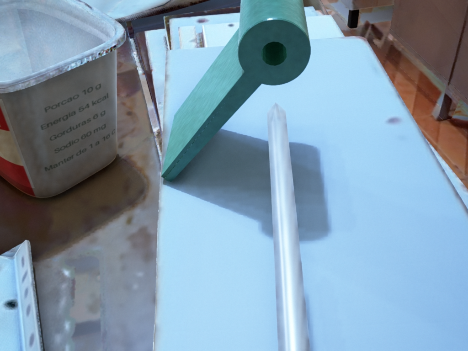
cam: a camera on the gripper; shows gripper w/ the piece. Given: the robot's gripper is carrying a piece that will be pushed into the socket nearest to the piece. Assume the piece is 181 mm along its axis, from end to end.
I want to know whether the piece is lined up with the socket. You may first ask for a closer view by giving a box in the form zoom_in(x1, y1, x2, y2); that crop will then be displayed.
zoom_in(190, 0, 360, 170)
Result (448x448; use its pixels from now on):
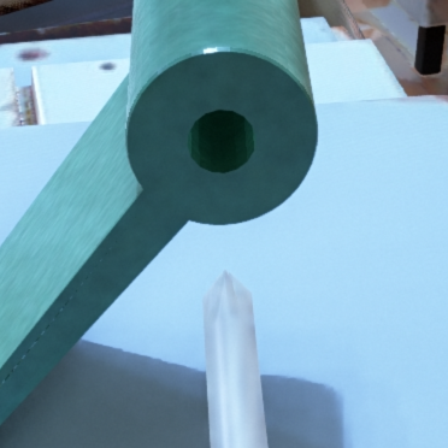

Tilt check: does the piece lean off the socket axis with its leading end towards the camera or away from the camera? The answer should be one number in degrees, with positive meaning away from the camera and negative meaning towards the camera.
+2

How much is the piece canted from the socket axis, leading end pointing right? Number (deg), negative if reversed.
-1

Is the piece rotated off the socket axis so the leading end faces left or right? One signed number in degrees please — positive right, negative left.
-1

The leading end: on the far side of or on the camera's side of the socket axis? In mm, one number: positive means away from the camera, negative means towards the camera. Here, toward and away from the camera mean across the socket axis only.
+3.2

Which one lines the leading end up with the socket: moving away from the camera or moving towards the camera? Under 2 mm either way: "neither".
towards

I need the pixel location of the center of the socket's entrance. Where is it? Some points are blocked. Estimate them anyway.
(221, 141)

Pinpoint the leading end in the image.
(225, 272)

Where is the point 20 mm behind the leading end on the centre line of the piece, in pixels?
(233, 381)

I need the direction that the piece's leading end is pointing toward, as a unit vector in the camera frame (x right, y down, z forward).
[0.03, -0.60, 0.80]

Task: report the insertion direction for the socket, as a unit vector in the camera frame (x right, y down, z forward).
[0.03, -0.63, 0.77]

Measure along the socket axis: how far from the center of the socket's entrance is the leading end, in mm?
22.6 mm

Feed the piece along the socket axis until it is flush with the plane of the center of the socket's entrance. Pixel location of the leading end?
(220, 167)

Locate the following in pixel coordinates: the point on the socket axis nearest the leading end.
(226, 245)

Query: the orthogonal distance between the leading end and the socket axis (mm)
3.2
